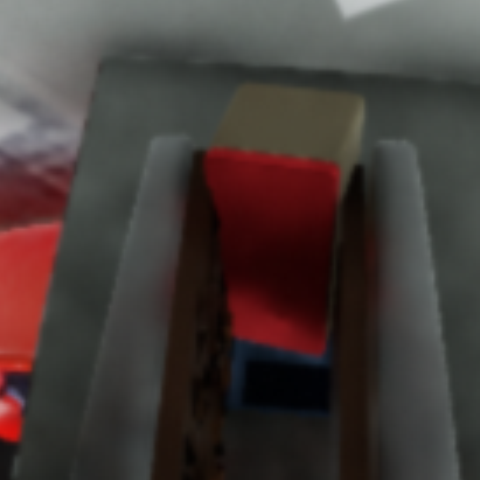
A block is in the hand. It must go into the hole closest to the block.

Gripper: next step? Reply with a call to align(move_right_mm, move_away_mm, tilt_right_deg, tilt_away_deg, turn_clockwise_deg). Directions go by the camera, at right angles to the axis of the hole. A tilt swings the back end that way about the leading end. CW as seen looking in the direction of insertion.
align(-0.2, -3.4, 0, -10, -12)

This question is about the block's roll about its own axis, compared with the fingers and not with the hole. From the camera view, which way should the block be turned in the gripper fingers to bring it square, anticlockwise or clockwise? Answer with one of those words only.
anticlockwise

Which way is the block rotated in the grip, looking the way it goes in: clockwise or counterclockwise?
clockwise

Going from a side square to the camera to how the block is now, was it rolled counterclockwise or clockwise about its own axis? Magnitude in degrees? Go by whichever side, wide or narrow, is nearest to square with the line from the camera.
clockwise, 19°
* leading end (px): x=287, y=315
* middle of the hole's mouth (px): x=287, y=364
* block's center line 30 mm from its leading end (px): x=281, y=148
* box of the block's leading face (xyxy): [229, 270, 344, 361]
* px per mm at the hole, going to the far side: 7.6
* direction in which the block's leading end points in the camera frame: [0.01, 0.61, 0.80]
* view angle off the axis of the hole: 16°
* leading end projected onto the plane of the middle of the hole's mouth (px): x=288, y=338
